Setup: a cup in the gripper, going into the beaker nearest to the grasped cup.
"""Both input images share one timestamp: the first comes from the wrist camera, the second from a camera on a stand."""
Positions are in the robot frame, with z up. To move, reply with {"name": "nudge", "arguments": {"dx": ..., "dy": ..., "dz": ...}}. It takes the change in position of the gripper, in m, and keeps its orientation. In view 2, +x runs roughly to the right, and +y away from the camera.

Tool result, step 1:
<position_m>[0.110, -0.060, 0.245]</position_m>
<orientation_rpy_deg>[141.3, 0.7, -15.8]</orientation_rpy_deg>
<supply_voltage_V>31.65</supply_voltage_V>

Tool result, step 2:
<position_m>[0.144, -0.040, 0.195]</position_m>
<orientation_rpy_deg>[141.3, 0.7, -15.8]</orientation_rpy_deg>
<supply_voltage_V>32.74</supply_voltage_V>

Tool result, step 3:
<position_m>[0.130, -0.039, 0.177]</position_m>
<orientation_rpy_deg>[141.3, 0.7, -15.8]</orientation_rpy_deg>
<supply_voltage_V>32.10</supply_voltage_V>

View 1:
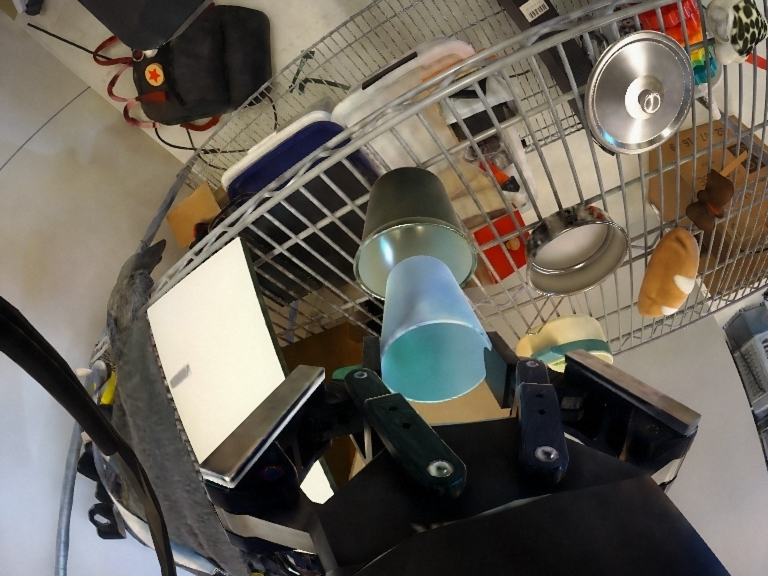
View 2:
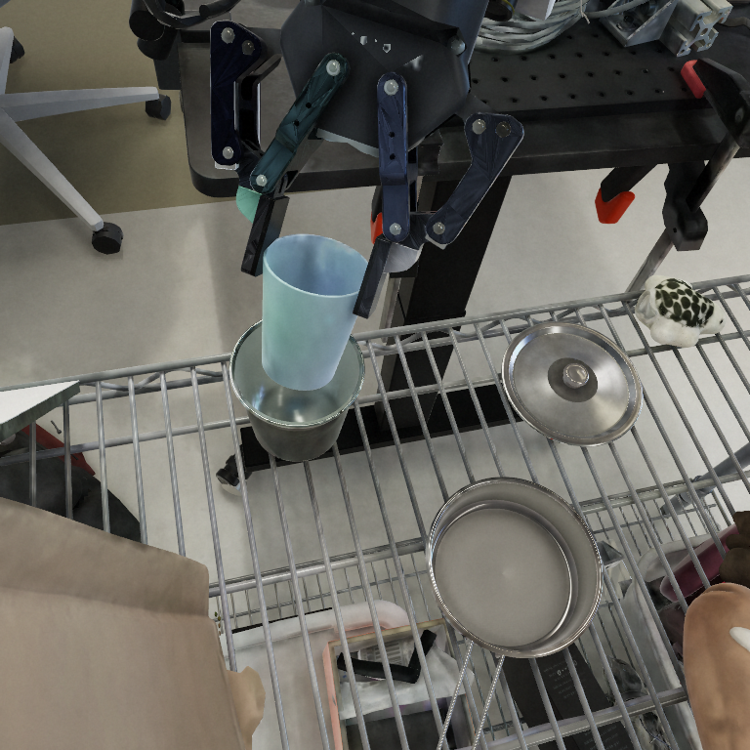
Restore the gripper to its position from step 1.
{"name": "nudge", "arguments": {"dx": -0.020, "dy": -0.021, "dz": 0.068}}

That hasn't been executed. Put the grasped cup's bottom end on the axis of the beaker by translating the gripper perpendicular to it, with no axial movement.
{"name": "nudge", "arguments": {"dx": -0.001, "dy": 0.005, "dz": 0.000}}
